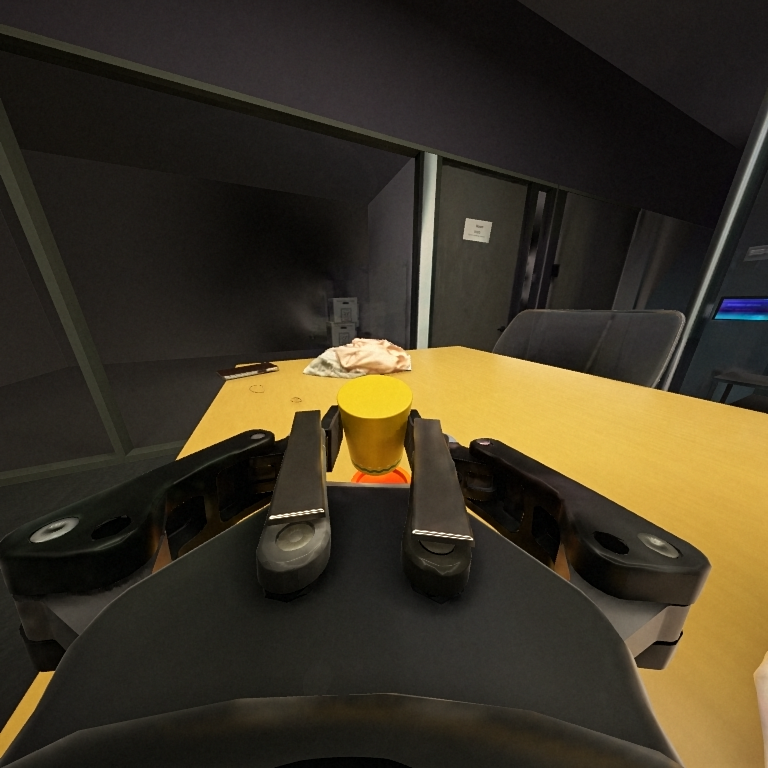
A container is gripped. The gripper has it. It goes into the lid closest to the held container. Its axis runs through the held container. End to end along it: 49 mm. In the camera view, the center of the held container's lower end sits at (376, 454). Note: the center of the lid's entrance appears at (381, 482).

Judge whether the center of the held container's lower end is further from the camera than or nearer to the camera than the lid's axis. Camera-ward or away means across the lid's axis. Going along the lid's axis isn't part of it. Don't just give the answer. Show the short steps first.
Leading end at (376, 454), lid at (381, 482)
Gap along the axis ≈ 34.3 mm
Pushed straight in, it lands at (377, 495)
Its miss has a component of 12.9 px nearer to the camera
Scale that way ≈ 0.99 px/mm
Offset = 12.9 / 0.99 = 13.0 mm
=> Nearer

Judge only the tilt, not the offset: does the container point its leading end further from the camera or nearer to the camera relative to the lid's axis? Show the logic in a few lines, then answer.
If it were straight, the container would be seen about 55° from end-on
It's seen about 41° from end-on
Its back end leans 55 - 41 = 14° nearer to the camera, so its leading end points further from the camera
=> Further
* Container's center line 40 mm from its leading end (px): (375, 406)
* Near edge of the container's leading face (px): (376, 476)
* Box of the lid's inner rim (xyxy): [356, 466, 407, 502]
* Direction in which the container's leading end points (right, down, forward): [0.00, 0.84, 0.54]
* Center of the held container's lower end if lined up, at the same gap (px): (381, 443)
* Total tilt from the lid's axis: 14°
